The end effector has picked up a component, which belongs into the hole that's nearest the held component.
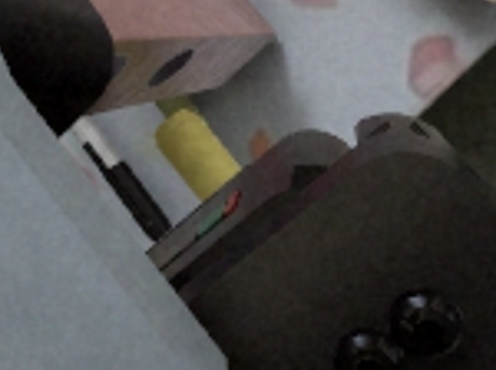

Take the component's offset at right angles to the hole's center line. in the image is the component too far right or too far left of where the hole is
too far left

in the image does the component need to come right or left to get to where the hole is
right
